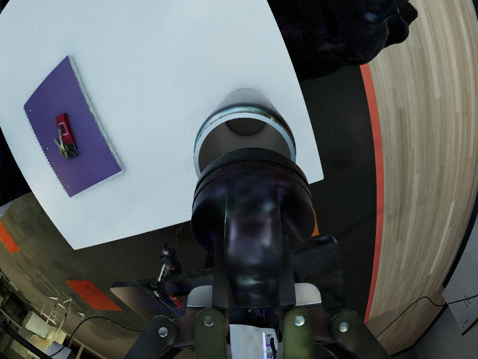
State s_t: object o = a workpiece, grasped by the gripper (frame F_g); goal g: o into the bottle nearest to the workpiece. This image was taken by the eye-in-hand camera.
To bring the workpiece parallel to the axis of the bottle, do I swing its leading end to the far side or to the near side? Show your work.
If it were straight, the workpiece would be seen about 30° from end-on
It's seen about 42° from end-on
Its tail end leans 42 - 30 = 12° to the far side, so its leading end points to the near side
Answer: far side
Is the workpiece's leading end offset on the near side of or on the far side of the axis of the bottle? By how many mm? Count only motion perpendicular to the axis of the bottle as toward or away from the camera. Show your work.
Leading end at (252, 190), bottle at (244, 163)
Gap along the axis ≈ 17.3 mm
Pushed straight in, it lands at (251, 178)
Its miss has a component of 15.3 px to the far side
Scale that way ≈ 1.19 px/mm
Offset = 15.3 / 1.19 = 12.9 mm
Answer: far side, 12.9 mm
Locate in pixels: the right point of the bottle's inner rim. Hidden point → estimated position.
(291, 163)
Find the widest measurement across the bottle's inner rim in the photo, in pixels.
93 px
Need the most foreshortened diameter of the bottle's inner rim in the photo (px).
85 px
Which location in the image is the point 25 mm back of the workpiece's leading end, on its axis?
(252, 217)
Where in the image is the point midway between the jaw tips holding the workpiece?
(252, 244)
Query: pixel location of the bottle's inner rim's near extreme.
(243, 117)
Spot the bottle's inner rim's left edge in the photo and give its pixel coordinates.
(198, 164)
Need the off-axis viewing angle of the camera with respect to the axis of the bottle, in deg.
23 deg
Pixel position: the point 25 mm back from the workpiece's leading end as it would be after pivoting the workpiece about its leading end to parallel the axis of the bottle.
(253, 211)
